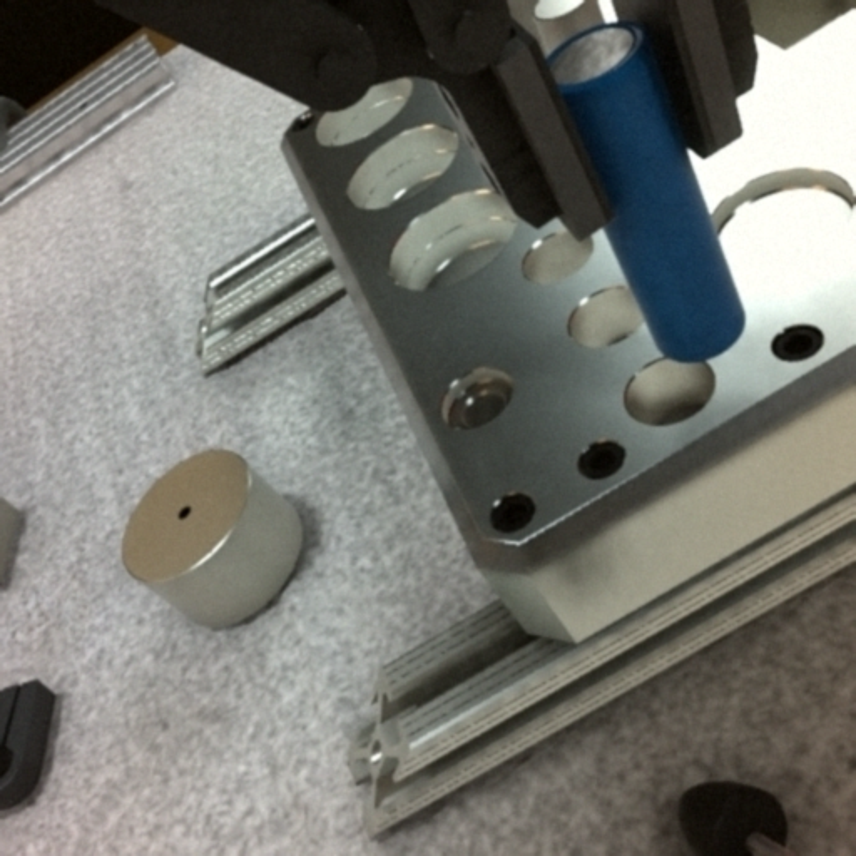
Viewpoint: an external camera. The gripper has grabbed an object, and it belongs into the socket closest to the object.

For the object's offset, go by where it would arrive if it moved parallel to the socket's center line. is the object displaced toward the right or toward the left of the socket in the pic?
toward the right
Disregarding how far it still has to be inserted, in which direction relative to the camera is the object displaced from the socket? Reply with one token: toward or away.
away
